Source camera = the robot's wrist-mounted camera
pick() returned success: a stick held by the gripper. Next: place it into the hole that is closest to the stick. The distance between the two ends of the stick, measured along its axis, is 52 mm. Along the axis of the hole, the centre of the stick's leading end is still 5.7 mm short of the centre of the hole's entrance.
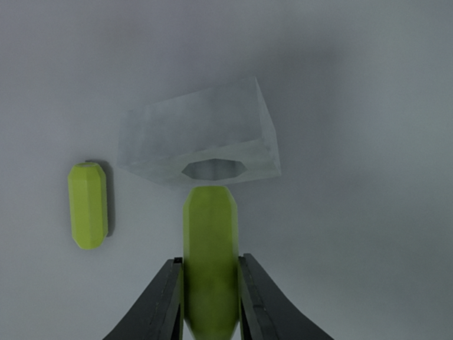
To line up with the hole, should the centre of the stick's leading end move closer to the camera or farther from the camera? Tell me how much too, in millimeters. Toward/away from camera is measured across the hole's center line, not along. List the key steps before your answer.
Leading end at (209, 187), hole at (214, 170)
Gap along the axis ≈ 5.7 mm
Pushed straight in, it lands at (209, 172)
Its miss has a component of 1.5 px farther from the camera
Scale that way ≈ 0.86 px/mm
Offset = 1.5 / 0.86 = 1.7 mm
Final answer: 1.7 mm closer

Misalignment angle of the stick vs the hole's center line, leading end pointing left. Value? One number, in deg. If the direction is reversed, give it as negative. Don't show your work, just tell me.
-1

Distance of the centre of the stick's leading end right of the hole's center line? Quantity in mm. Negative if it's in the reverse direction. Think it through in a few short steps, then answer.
Leading end at (209, 187), hole at (214, 170)
Gap along the axis ≈ 5.7 mm
Pushed straight in, it lands at (209, 172)
Its miss has a component of 5.8 px left
Scale that way ≈ 2.65 px/mm
Offset = 5.8 / 2.65 = 2.2 mm
Final answer: -2.2

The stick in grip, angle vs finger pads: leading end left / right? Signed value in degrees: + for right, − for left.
0

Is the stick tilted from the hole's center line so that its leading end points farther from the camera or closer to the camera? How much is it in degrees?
11° closer
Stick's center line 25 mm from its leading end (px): (211, 256)
